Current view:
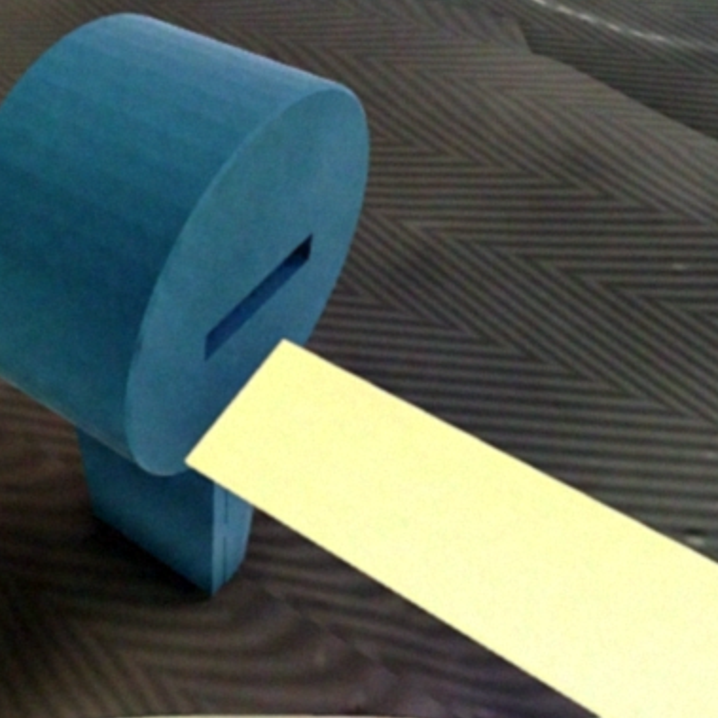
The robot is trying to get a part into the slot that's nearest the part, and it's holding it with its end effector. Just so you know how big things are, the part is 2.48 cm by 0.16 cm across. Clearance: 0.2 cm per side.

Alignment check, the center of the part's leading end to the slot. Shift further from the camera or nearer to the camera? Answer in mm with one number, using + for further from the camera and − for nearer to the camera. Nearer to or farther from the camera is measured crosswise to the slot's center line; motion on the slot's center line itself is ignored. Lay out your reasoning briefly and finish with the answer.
Leading end at (235, 398), slot at (260, 294)
Gap along the axis ≈ 7.8 mm
Pushed straight in, it lands at (191, 373)
Its miss has a component of 24.4 px nearer to the camera
Scale that way ≈ 2.52 px/mm
Offset = 24.4 / 2.52 = 9.7 mm
Answer: 9.7
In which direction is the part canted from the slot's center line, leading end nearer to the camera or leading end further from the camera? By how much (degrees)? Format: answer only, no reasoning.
nearer, 3 deg
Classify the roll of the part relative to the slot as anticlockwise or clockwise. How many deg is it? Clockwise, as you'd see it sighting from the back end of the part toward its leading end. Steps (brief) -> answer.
Across its leading end, its midline runs from (185, 460) to (282, 341)
Matched to the slot, that would run from (185, 455) to (281, 346)
So it's rolled about 6° anticlockwise
Answer: anticlockwise, 6 deg
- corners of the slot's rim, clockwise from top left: (205, 335), (313, 231), (309, 259), (204, 362)
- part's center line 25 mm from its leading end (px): (397, 489)
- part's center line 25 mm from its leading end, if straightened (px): (396, 488)
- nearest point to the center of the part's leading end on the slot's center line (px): (305, 316)
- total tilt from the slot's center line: 3 deg
